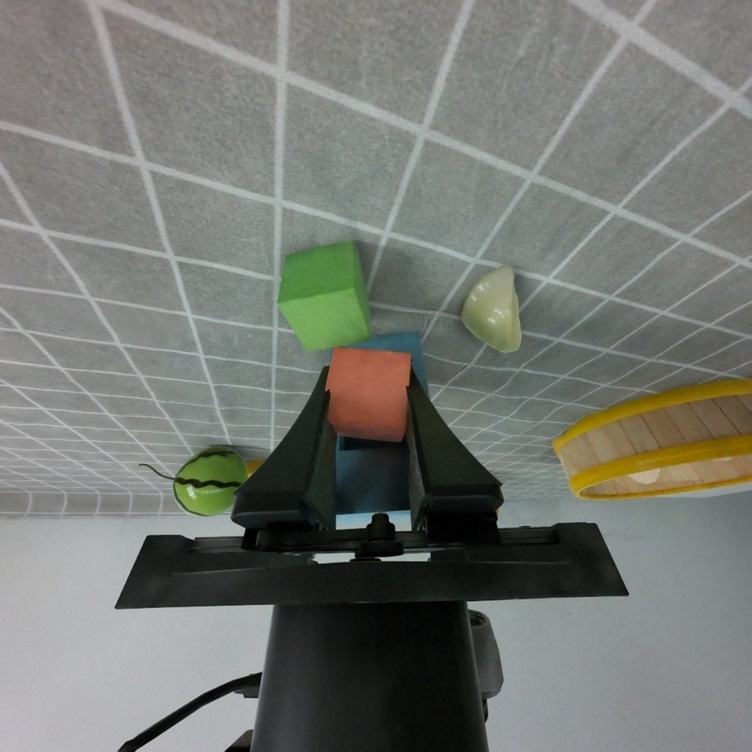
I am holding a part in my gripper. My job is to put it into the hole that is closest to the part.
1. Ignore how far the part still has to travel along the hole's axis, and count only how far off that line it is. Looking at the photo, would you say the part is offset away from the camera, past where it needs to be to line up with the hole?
Yes
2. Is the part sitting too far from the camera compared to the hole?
Yes
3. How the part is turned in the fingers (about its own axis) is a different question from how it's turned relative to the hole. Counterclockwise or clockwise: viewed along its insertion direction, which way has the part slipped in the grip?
It has slipped clockwise in the grip.
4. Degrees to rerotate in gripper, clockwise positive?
-8°
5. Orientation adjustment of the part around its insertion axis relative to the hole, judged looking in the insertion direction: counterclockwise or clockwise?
counterclockwise
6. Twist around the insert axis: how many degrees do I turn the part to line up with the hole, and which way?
9°, counterclockwise
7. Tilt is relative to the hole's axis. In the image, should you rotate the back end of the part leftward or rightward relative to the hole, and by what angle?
Leftward, 4°
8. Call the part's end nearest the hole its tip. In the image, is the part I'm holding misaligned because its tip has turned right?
No
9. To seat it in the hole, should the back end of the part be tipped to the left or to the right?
left
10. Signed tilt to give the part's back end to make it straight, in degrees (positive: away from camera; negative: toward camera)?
+12°
